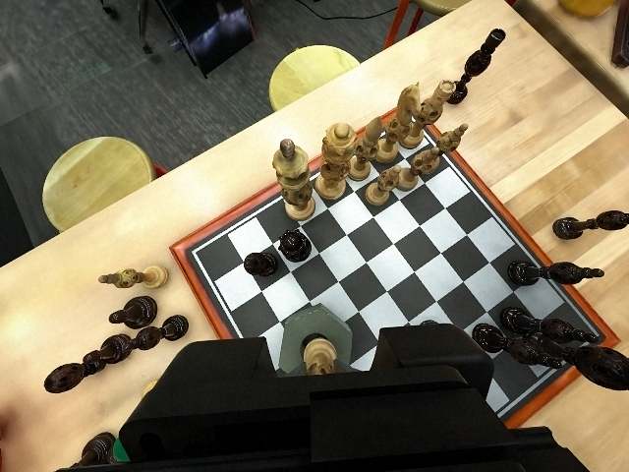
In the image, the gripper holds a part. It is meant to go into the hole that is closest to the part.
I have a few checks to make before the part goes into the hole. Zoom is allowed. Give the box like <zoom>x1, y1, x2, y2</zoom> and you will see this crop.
<zoom>260, 290, 360, 390</zoom>
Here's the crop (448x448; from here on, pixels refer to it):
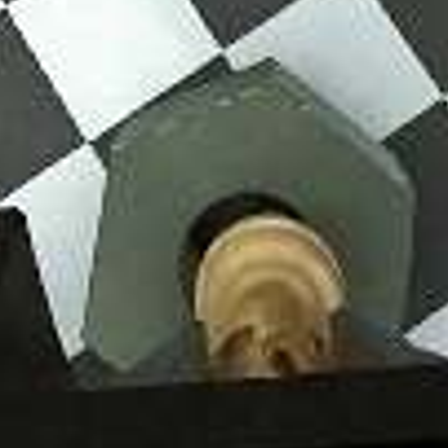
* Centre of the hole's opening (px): (250, 267)
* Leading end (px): (271, 290)
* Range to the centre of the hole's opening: 21.7 cm
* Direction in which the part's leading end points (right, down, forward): [0.02, 0.18, 0.98]
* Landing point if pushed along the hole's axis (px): (269, 259)
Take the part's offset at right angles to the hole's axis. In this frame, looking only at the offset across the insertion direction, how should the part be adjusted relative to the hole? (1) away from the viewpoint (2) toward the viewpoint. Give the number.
1
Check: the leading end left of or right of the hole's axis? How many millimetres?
Right, 4 mm
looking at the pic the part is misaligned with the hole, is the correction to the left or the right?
to the left
